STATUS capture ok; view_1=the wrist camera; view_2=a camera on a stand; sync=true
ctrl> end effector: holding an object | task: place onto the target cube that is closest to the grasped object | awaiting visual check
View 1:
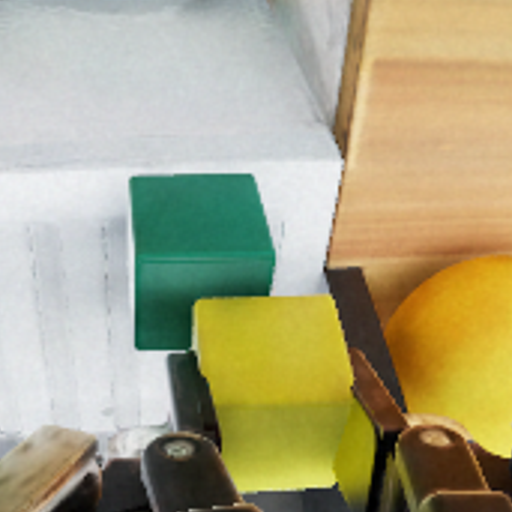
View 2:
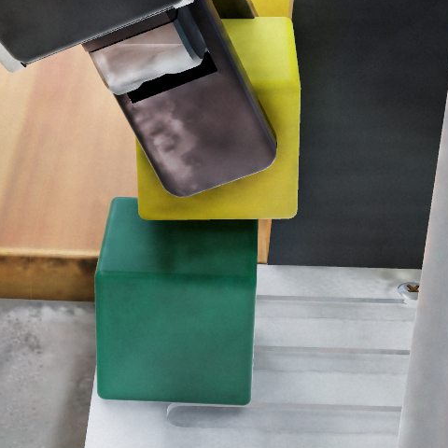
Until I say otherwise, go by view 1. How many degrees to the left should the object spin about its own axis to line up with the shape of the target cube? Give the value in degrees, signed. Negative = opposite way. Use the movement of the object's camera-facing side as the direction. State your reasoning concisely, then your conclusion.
Across its leading end, its midline runs from [192, 345] to [323, 340]
Matched to the target cube, that would run from [192, 343] to [323, 342]
So it's rolled about 2° to the left
=> -2
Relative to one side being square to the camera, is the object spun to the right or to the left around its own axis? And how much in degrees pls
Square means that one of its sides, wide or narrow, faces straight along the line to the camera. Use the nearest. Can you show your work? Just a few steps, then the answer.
Across its leading end, its midline runs from [192, 345] to [323, 340]
Square to the camera, that would run from [193, 354] to [324, 331]
So it's rolled about 11° to the right
=> 11° right
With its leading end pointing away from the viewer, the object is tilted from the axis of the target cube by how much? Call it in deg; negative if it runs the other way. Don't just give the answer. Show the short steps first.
Leading end at [258, 343]
20 mm back along its center line: [270, 414]
If it were straight, that would be at [273, 417]
The difference has a component of 3.5 px toward the viewer
At about 2.77 px/mm, that's 3.5 / 2.77 = 1.3 mm
Its tail end leans asin(1.3 / 20) = 4° that way, so its leading end points away from the viewer
=> 4
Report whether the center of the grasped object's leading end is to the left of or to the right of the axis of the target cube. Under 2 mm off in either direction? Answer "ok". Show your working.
Leading end at [258, 343], target cube at [203, 308]
Gap along the axis ≈ 5.0 mm
Pushed straight on, it lands at [255, 325]
Its miss has a component of 47.6 px to the right
Scale that way ≈ 4.59 px/mm
Offset = 47.6 / 4.59 = 10.4 mm
=> Right
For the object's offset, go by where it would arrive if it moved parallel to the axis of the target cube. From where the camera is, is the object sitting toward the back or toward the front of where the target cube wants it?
back
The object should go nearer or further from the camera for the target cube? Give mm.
Nearer, 8.7 mm.
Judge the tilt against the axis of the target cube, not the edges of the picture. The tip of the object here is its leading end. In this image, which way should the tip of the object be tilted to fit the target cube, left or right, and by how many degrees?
Left, 2 degrees
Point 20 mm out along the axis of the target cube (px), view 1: [215, 382]
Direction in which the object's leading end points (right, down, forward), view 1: [-0.01, -0.67, 0.75]
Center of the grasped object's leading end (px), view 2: [217, 181]
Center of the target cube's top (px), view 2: [181, 233]
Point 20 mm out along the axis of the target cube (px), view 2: [184, 140]
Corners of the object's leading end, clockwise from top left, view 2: [144, 145], [290, 143], [297, 222], [137, 223]
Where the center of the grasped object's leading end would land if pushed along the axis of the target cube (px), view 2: [216, 203]
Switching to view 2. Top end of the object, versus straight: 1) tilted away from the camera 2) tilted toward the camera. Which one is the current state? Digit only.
2
